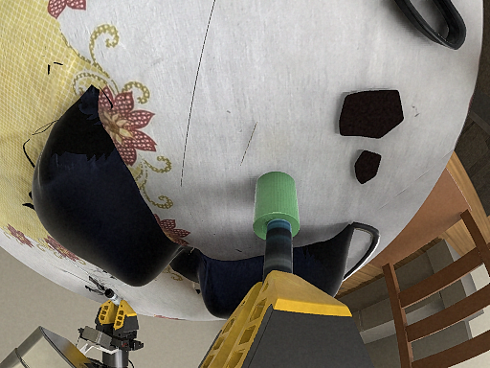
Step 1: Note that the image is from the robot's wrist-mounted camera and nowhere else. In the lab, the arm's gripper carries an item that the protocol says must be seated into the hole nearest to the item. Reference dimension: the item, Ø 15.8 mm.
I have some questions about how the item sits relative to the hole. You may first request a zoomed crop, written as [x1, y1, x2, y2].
[230, 190, 330, 290]
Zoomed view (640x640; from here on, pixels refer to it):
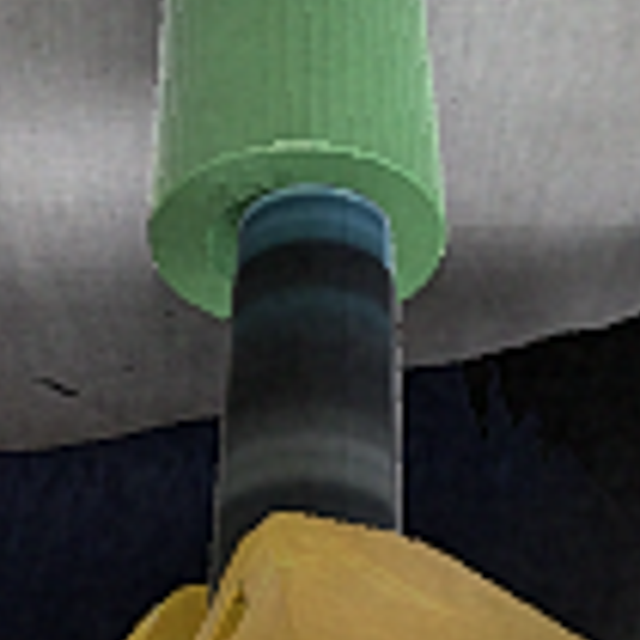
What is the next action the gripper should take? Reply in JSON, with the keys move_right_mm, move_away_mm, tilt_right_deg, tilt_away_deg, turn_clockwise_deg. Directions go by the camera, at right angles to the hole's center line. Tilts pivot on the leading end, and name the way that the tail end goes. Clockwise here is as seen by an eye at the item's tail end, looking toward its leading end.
{"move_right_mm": -1.8, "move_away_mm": 4.9, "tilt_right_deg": 1, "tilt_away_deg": -1, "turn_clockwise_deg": 0}
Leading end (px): [314, 232]
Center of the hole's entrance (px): [297, 245]
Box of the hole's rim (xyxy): [206, 187, 387, 299]
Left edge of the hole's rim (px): [206, 247]
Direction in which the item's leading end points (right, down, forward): [0.10, -0.67, 0.73]
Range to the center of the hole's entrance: 15.6 cm
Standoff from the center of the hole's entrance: 2.2 mm
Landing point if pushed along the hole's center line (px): [314, 214]
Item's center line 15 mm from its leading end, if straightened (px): [316, 361]
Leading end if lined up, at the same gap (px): [297, 263]
